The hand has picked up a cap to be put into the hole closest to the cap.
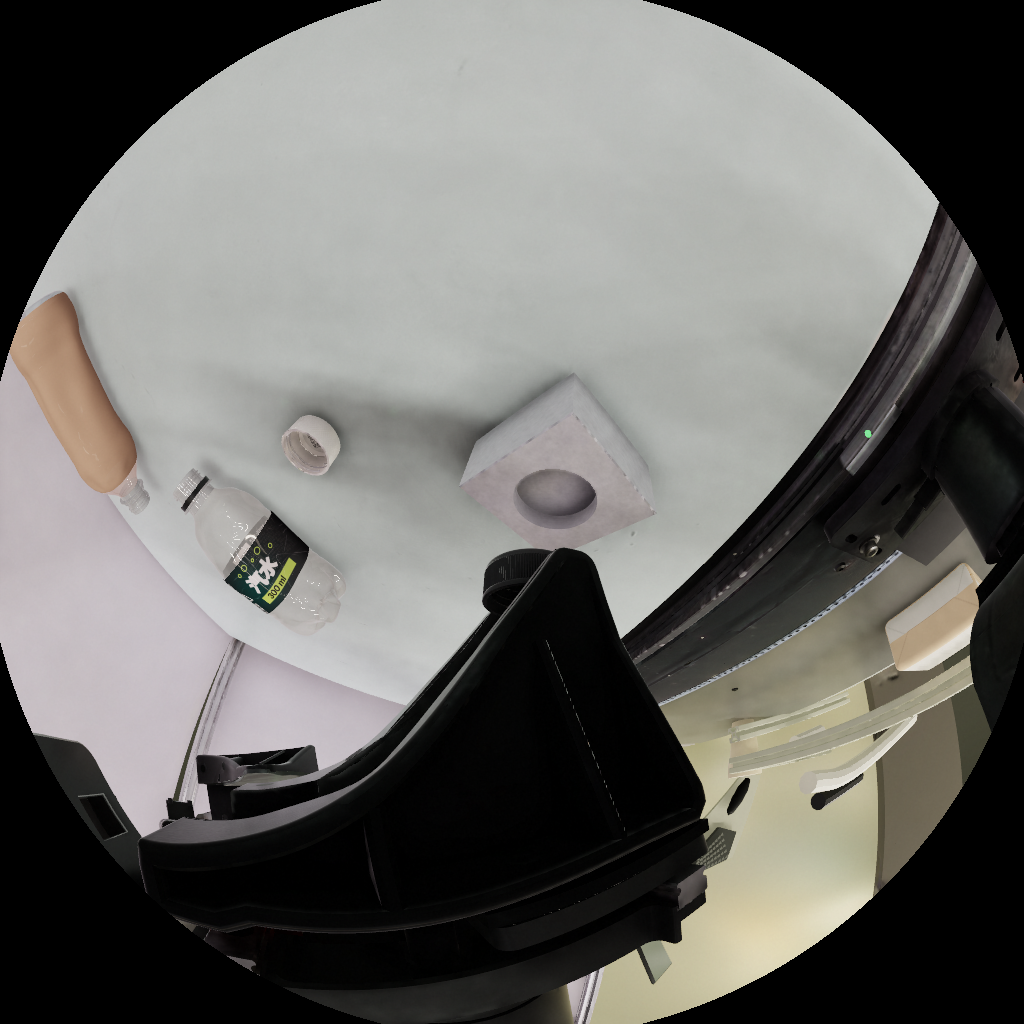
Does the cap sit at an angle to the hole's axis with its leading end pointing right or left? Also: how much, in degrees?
Left, 8 degrees

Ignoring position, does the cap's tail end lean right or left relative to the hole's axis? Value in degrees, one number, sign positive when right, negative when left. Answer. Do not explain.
8

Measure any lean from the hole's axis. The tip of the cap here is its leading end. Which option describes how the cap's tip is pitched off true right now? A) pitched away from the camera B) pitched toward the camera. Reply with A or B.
B

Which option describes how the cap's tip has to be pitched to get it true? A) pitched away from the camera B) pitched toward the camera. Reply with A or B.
A

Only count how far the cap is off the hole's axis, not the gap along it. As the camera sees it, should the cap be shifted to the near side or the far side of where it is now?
the near side

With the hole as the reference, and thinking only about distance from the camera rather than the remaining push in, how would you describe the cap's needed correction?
Closer to the camera
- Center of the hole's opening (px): [554, 501]
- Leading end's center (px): [529, 569]
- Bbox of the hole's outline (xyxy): [513, 468, 597, 529]
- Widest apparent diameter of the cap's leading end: 88 px
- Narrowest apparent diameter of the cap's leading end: 42 px
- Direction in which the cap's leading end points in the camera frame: [0.01, -0.79, 0.61]
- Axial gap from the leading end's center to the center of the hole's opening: 30.7 mm
